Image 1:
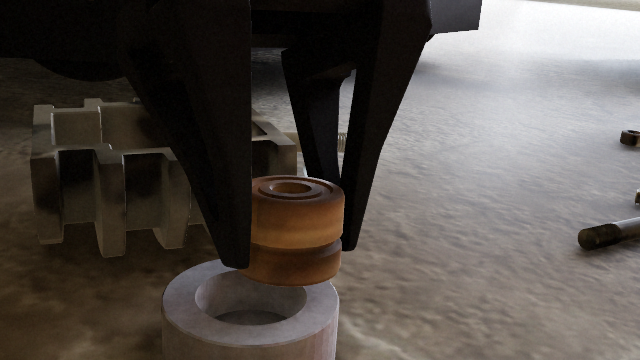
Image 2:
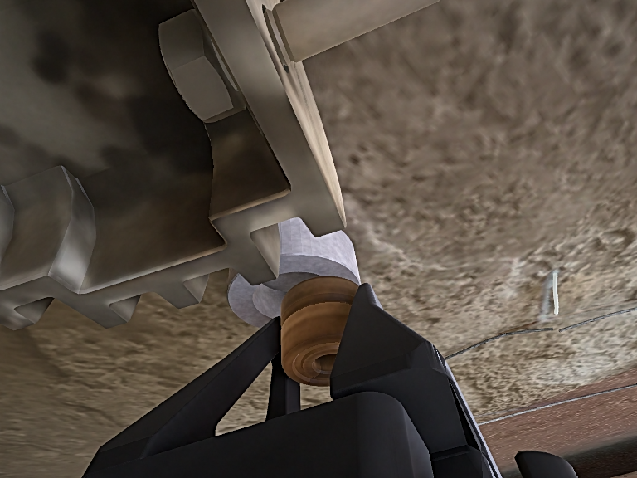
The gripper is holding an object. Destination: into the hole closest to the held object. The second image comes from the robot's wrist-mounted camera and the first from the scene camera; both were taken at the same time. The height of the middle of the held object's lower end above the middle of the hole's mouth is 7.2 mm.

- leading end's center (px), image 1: (287, 267)
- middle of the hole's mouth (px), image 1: (251, 294)
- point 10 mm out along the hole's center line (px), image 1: (252, 266)
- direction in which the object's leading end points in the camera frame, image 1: [-0.05, 0.97, 0.26]
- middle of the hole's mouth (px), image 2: (295, 298)
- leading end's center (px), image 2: (323, 303)
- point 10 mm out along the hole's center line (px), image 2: (296, 319)
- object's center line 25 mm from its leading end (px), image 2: (330, 361)
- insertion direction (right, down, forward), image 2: [-0.09, -0.72, 0.68]
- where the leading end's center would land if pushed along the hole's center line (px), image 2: (322, 288)
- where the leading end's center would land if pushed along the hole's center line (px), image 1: (286, 287)

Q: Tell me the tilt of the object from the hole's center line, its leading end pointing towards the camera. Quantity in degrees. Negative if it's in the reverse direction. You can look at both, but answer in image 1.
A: 5

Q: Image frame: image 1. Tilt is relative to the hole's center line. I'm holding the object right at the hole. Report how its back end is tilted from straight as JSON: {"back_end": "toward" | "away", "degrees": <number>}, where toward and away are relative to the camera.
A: {"back_end": "away", "degrees": 5}

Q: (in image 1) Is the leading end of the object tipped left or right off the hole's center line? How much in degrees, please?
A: 0°

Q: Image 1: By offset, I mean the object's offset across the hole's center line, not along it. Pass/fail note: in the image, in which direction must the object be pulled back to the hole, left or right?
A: Left

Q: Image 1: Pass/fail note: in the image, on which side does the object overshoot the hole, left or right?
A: Right

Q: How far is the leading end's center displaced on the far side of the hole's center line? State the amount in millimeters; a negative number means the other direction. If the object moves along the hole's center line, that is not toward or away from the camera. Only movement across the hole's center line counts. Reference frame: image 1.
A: 5.5

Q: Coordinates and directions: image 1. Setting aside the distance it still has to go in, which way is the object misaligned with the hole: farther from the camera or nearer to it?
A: Farther

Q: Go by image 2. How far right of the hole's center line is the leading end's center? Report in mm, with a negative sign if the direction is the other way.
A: 11.1

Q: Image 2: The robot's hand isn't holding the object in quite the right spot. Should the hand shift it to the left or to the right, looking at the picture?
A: It should shift it to the left.
